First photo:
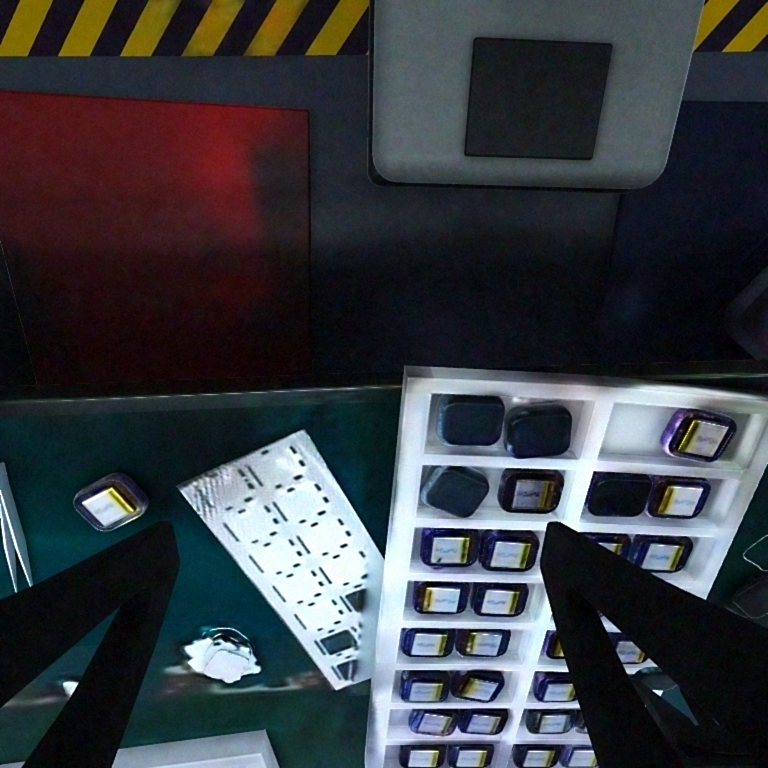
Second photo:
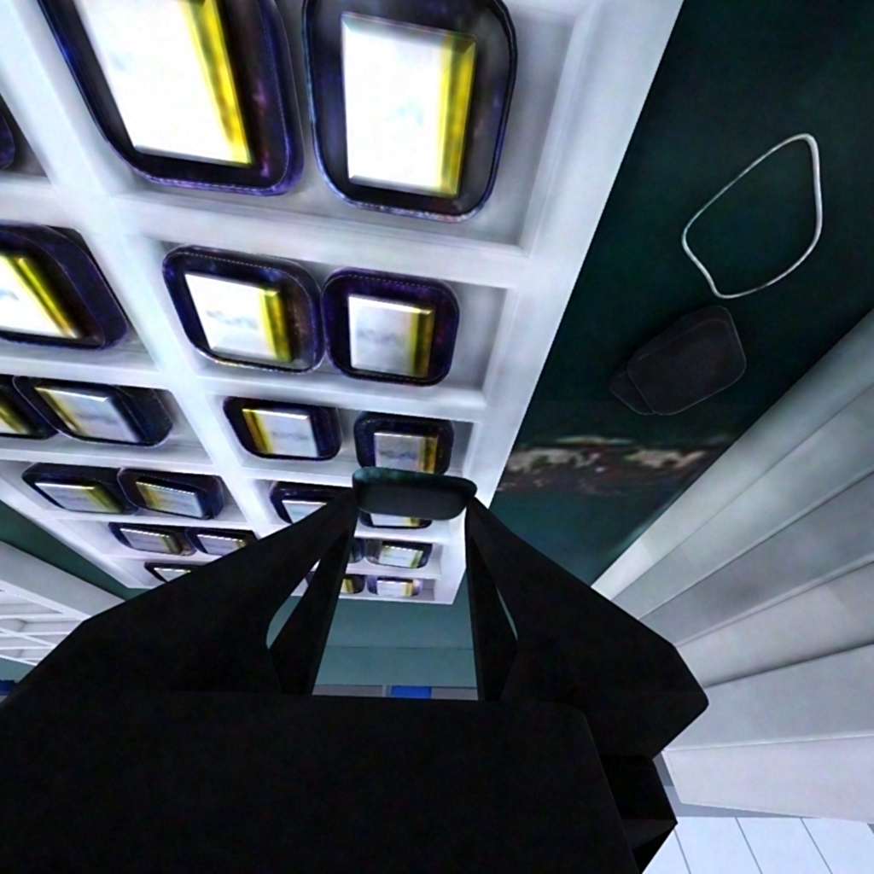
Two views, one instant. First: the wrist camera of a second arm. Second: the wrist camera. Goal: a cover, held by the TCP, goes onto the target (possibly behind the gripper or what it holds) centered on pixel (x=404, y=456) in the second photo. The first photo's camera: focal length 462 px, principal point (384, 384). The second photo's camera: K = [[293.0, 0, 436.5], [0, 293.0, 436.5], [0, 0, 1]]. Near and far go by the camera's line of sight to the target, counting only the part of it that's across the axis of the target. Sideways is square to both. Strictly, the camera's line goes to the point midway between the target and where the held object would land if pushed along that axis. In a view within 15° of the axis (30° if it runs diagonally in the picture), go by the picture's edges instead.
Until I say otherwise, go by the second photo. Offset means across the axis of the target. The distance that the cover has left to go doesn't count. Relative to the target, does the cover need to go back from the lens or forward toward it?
Back from the lens, 7.3 mm.

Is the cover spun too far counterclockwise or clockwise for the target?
Clockwise

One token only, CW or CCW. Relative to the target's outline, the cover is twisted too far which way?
CW

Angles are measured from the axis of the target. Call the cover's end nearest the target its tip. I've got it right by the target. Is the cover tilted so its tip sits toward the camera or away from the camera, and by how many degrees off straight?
Tip toward the camera, 14°

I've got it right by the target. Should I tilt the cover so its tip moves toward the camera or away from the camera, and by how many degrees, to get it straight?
Tip away from the camera, 14°

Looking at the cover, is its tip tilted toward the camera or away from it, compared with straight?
toward

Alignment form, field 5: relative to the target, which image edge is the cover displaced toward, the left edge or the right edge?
Right edge

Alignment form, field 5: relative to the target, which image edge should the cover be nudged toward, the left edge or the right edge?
Left edge

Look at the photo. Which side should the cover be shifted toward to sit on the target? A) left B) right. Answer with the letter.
A

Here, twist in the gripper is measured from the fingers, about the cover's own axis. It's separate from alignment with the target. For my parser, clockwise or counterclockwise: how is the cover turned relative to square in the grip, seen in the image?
clockwise

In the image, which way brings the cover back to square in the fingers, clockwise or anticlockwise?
anticlockwise

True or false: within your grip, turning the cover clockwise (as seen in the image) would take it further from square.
True
